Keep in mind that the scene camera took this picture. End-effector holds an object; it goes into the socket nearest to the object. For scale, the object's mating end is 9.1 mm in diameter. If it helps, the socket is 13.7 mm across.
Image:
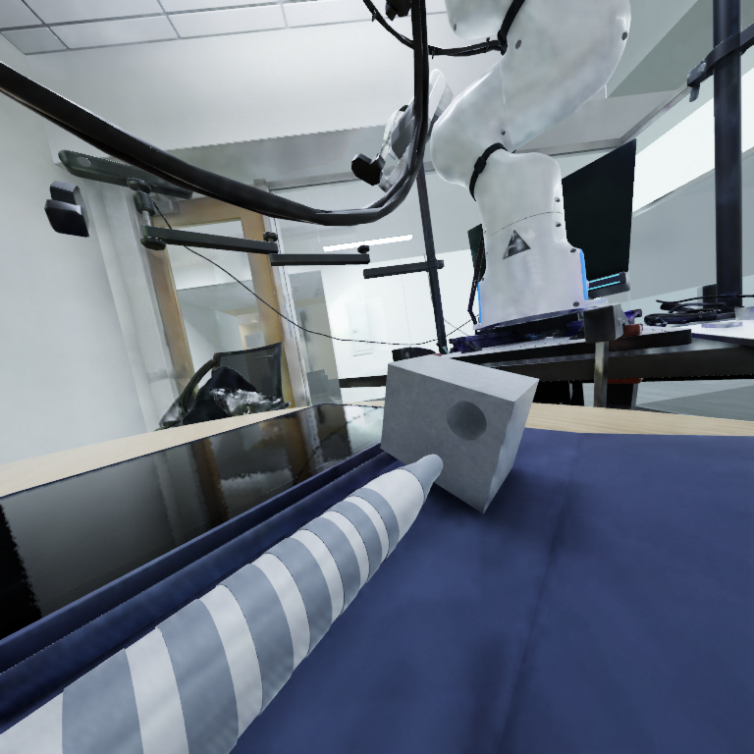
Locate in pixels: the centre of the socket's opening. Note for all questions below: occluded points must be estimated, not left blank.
[465, 420]
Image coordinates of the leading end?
[435, 461]
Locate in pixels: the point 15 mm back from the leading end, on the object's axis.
[403, 491]
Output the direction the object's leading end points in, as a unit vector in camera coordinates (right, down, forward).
[0.59, -0.05, 0.81]
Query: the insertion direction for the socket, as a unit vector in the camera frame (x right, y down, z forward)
[0.69, -0.17, 0.70]
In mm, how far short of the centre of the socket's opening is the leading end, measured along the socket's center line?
29 mm
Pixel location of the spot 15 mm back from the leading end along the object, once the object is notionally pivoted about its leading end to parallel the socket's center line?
[394, 496]
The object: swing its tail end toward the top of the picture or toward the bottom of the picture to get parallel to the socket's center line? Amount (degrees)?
8.2° down
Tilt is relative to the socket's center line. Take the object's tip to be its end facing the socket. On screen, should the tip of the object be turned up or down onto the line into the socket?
up
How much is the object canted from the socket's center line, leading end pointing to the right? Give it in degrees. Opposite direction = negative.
-7.1
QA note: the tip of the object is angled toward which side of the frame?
Left
